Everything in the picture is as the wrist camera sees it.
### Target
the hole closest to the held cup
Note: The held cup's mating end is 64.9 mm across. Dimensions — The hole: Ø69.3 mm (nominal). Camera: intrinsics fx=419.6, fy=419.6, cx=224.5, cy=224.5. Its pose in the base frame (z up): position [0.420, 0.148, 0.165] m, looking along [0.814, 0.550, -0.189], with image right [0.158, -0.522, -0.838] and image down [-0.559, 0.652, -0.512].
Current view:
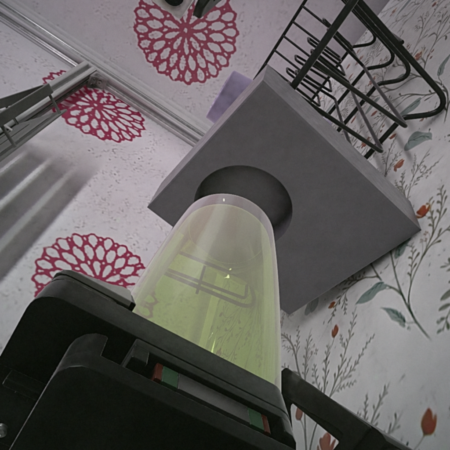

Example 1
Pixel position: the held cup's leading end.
(227, 232)

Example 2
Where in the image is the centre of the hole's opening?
(242, 210)

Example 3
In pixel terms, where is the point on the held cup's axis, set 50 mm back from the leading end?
(213, 285)

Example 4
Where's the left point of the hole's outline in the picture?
(194, 198)

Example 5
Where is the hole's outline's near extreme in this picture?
(253, 166)

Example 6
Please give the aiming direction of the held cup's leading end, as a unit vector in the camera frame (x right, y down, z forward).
[0.16, -0.57, 0.81]

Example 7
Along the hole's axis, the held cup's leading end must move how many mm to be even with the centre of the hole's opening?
29 mm

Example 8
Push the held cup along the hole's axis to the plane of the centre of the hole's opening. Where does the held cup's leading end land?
(233, 208)

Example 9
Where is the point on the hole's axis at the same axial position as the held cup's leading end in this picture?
(236, 233)

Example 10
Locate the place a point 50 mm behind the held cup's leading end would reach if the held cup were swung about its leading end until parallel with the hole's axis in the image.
(212, 284)

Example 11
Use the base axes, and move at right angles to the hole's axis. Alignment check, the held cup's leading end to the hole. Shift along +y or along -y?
-y

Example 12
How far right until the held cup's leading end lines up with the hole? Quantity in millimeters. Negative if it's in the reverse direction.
+6

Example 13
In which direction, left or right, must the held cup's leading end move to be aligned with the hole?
right

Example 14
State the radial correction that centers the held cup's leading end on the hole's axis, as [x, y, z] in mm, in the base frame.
[0.0, -2.8, -5.7]

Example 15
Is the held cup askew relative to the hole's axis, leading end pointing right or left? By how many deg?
left, 0.3 degrees

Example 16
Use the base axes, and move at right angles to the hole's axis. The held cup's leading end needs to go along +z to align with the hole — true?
no

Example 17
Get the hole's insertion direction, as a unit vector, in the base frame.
[1.00, 0.00, 0.00]

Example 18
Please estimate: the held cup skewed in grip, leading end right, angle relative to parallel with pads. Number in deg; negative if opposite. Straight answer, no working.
-0.1

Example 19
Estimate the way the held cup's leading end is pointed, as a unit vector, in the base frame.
[1.00, -0.01, 0.01]
